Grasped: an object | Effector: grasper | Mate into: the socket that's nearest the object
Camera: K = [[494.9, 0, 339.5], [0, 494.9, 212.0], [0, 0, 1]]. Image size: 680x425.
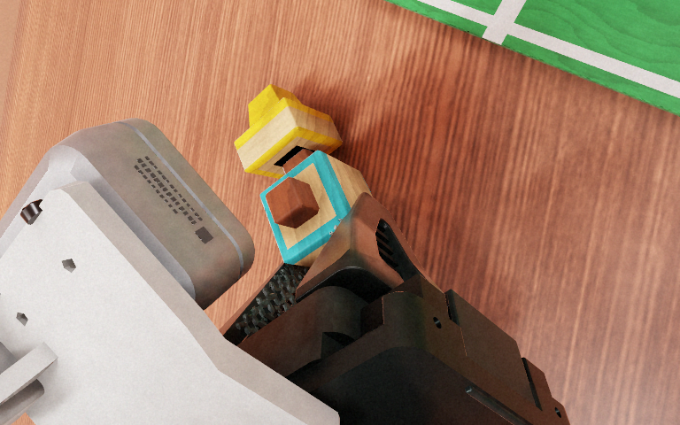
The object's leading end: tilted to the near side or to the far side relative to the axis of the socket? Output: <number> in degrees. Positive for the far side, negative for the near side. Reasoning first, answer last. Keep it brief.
Leading end at (301, 159)
30 mm back along its center line: (327, 220)
If it were straight, that would be at (328, 222)
The difference has a component of 2.2 px to the near side
At about 0.86 px/mm, that's 2.2 / 0.86 = 2.6 mm
Its rear end leans asin(2.6 / 30) = 5° that way, so its leading end points to the far side
=> 5

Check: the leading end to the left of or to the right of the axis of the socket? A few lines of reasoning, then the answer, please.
Leading end at (301, 159), socket at (295, 158)
Gap along the axis ≈ 1.8 mm
Pushed straight in, it lands at (299, 156)
Its miss has a component of 4.6 px right
Scale that way ≈ 2.41 px/mm
Offset = 4.6 / 2.41 = 1.9 mm
=> Right

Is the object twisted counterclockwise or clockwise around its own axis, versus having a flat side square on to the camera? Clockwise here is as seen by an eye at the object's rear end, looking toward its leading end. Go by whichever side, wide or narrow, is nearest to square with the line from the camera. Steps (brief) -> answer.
Across its leading end, its midline runs from (289, 168) to (313, 150)
Square to the camera, that would run from (286, 166) to (316, 153)
So it's rolled about 26° counterclockwise
=> Counterclockwise

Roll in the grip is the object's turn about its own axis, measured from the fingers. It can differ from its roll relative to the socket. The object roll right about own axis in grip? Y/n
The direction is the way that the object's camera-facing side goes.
Yes

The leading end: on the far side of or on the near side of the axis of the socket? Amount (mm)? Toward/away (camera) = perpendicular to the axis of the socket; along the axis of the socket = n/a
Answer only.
Near side, 0.2 mm

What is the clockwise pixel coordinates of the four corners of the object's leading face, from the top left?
(279, 164), (303, 145), (322, 154), (299, 172)

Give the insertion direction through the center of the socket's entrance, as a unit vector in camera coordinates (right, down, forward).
[-0.38, -0.86, 0.34]
